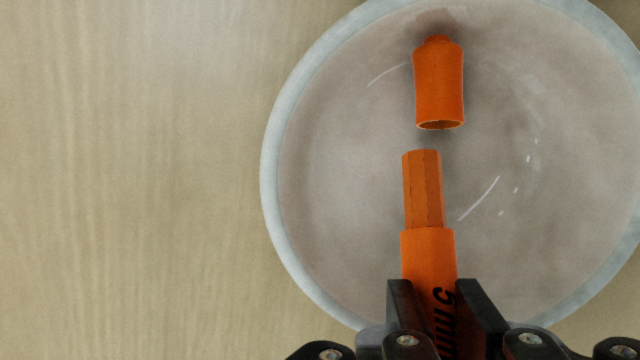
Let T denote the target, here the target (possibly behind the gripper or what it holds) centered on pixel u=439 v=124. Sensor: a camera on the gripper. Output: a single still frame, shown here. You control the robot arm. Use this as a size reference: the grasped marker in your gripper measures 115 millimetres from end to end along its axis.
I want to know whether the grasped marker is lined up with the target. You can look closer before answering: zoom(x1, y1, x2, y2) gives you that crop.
zoom(280, 30, 530, 280)
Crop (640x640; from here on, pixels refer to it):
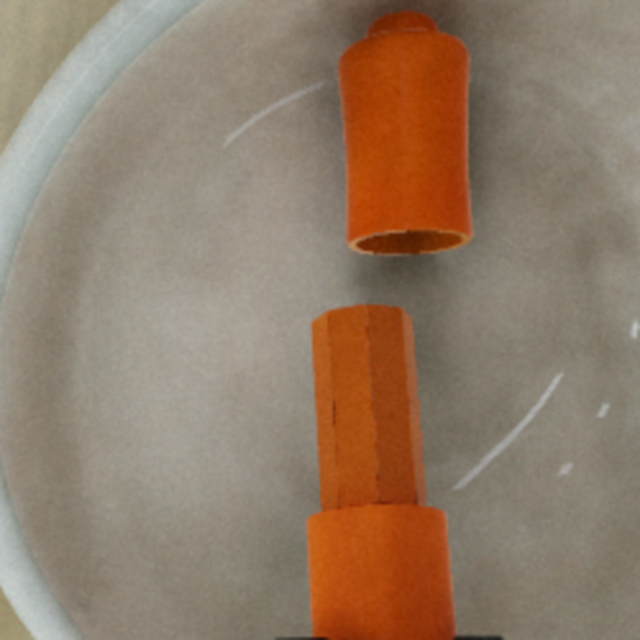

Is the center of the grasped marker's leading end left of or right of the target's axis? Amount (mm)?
6.8 mm left

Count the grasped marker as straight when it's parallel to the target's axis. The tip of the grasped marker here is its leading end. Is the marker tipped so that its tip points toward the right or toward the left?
Its tip points toward the left.

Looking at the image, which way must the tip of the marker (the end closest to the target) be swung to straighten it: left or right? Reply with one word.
right

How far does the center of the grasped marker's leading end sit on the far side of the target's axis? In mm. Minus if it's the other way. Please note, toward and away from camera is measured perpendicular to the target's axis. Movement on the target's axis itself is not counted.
-10.3

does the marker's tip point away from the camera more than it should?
yes

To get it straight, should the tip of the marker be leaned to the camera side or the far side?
Lean it 10° to the camera side.
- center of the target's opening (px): [408, 242]
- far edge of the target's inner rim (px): [408, 253]
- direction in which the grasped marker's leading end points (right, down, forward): [-0.01, -0.96, 0.29]
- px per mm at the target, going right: 7.2
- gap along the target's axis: 12.6 mm
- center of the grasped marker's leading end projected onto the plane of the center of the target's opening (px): [358, 229]
